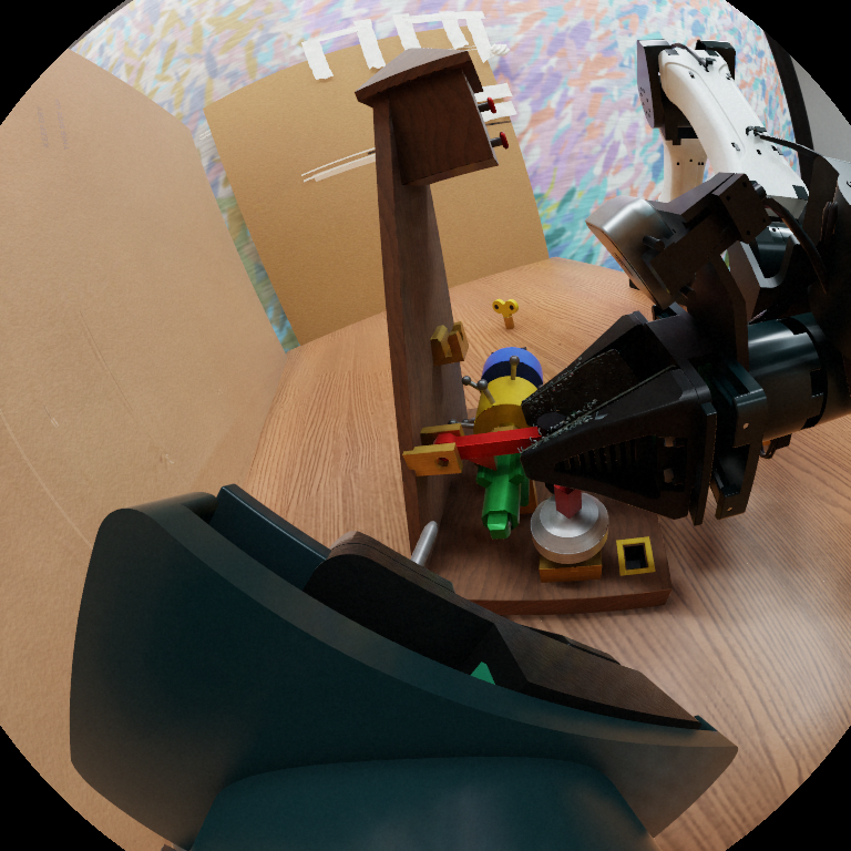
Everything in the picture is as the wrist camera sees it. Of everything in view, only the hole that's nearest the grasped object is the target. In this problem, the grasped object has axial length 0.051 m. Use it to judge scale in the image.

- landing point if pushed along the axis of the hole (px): x=450, y=461
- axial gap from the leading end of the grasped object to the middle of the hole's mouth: 39.6 mm
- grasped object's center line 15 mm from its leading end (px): x=422, y=550
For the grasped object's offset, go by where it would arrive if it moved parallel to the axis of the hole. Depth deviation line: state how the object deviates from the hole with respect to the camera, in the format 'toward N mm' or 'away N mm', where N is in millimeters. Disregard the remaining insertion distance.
toward 2.9 mm
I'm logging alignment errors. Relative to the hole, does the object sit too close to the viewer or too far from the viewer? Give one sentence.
It sits too close to the viewer.
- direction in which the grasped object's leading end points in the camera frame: [0.33, -0.57, 0.75]
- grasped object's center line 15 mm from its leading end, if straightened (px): x=425, y=551
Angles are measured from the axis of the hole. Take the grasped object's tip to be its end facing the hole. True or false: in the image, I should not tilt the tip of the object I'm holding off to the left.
False
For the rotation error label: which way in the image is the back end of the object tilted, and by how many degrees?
Left, 6°
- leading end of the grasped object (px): x=433, y=522
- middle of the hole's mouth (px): x=442, y=463
